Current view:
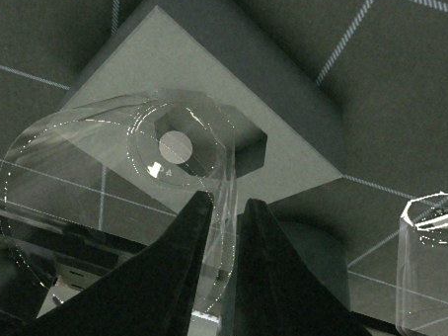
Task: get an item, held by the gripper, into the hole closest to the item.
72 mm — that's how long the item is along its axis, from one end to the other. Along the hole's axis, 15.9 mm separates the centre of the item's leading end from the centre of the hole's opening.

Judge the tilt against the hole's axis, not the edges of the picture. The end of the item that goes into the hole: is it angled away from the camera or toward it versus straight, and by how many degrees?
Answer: Away from the camera, 28°
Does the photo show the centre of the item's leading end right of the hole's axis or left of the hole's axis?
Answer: left
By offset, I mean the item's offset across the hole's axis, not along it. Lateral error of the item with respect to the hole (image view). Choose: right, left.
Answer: Left
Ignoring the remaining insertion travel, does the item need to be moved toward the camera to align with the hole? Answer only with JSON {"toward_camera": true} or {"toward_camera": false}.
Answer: {"toward_camera": false}
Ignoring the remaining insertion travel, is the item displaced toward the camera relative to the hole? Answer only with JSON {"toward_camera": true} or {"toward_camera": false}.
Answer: {"toward_camera": true}
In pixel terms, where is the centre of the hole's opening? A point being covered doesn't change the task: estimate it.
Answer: [209, 144]
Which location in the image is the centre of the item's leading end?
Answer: [180, 142]
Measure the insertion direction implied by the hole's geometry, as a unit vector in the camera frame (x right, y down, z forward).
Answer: [0.25, -0.76, 0.61]
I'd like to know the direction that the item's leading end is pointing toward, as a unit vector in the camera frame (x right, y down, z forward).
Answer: [0.27, -0.36, 0.89]
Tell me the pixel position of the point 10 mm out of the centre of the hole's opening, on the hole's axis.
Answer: [205, 160]
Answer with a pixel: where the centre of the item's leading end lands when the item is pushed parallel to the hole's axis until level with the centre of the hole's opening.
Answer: [188, 116]
